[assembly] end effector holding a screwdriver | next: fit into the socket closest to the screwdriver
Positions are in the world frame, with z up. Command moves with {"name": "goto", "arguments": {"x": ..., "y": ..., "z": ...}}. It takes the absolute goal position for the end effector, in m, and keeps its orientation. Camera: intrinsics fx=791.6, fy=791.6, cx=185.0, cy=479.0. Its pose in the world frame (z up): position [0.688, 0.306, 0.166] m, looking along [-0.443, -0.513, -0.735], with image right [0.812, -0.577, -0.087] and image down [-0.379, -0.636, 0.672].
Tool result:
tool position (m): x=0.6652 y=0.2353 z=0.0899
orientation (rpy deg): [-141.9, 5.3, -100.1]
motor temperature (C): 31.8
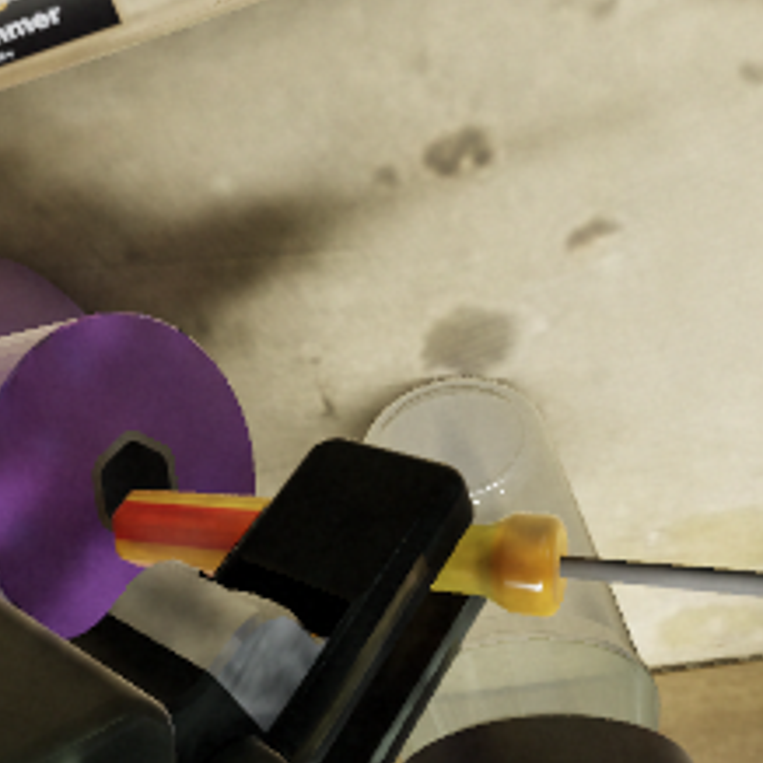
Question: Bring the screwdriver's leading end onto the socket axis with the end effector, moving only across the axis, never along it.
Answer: {"name": "goto", "arguments": {"x": 0.6684, "y": 0.2376, "z": 0.0844}}
